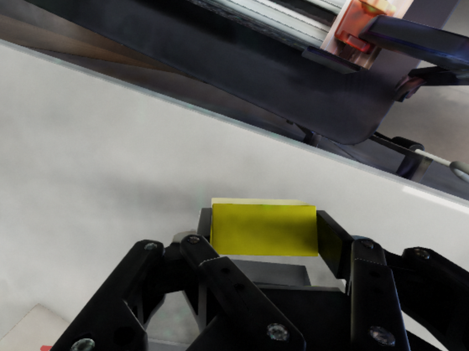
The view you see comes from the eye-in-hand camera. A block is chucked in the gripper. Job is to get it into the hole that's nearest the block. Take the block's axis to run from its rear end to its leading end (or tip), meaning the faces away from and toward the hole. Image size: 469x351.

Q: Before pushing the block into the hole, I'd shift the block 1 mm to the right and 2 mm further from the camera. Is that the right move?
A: Not yet. Tilt the block's rear end 17° nearer to the camera, pivoting on its leading end. Turn it 9° clockwise, as seen from its rear end. Then make that move, and push it straight in.
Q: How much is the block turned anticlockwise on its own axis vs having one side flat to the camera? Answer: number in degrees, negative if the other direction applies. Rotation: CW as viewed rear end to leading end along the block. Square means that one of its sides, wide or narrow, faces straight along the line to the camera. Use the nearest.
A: 11
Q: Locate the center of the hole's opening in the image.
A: (260, 276)
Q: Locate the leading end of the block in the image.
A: (260, 248)
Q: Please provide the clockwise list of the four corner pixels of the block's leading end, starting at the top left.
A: (211, 240), (301, 243), (318, 257), (211, 254)
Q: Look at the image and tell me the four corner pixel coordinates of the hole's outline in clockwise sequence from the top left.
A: (216, 257), (305, 265), (315, 299), (209, 288)
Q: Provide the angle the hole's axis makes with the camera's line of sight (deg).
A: 51°
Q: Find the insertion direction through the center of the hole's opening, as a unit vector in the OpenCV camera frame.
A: [0.03, 0.96, 0.28]
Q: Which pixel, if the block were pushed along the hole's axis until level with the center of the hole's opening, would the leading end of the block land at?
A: (259, 278)
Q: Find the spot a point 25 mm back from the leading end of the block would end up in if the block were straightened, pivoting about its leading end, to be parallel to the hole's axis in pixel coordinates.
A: (261, 212)
